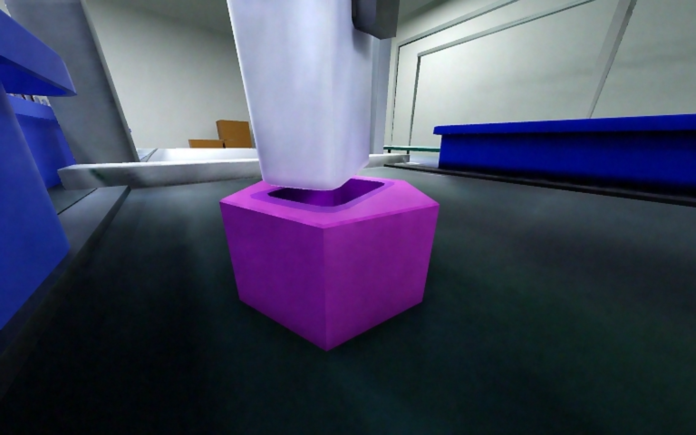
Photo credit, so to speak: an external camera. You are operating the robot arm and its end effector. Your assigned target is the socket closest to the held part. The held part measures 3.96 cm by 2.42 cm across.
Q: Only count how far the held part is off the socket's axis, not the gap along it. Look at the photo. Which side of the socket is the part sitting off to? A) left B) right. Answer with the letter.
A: A
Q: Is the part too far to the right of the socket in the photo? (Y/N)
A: N
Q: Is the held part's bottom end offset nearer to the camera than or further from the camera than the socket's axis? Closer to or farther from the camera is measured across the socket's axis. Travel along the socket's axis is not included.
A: Nearer
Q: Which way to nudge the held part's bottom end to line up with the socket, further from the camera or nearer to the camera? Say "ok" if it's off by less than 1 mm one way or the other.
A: Further
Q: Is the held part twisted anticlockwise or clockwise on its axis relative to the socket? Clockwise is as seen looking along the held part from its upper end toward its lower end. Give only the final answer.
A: Anticlockwise
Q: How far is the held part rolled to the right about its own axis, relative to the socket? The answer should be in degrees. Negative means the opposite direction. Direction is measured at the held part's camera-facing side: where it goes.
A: 11
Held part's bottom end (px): (324, 172)
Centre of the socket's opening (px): (333, 187)
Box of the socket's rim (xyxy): [259, 176, 389, 209]
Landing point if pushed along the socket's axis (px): (325, 190)
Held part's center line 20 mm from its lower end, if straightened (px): (323, 107)
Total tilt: 6°
